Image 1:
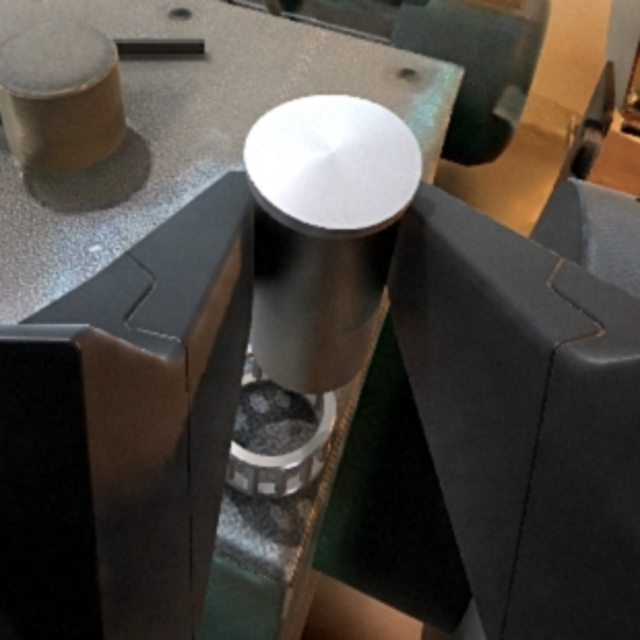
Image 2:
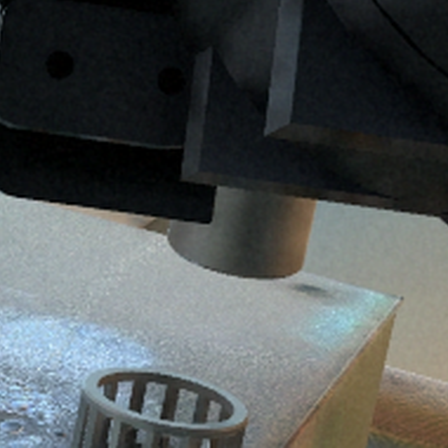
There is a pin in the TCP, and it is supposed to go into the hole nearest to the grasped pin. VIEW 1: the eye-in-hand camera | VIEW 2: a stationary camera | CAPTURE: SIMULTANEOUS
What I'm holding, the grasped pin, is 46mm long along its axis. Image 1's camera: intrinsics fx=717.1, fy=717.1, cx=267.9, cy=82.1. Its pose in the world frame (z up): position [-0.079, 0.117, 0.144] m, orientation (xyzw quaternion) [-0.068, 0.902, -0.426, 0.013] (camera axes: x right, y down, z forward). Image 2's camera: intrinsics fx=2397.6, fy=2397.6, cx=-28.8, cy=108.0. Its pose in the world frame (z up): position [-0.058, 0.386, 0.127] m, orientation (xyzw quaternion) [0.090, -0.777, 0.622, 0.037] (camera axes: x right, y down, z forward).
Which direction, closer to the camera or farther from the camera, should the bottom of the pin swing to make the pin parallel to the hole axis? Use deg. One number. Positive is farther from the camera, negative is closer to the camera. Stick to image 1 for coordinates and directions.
-3
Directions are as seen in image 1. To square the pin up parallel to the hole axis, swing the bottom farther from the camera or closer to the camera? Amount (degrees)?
3° closer
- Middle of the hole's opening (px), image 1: (270, 399)
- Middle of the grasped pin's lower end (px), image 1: (309, 336)
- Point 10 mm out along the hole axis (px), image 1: (272, 372)
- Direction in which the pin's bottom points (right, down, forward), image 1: [-0.02, 0.73, 0.68]
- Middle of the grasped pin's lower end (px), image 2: (234, 254)
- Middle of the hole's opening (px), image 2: (165, 397)
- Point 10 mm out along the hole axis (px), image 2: (178, 332)
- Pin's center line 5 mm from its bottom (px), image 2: (241, 222)
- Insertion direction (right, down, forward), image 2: [-0.17, 0.96, 0.22]
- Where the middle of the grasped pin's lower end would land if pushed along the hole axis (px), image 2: (203, 404)
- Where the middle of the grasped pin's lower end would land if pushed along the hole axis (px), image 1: (300, 403)
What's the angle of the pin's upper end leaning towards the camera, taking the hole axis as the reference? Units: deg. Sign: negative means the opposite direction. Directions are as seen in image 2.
3
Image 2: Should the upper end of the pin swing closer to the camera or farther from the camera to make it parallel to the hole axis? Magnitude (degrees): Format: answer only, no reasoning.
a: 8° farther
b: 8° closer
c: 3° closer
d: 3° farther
d
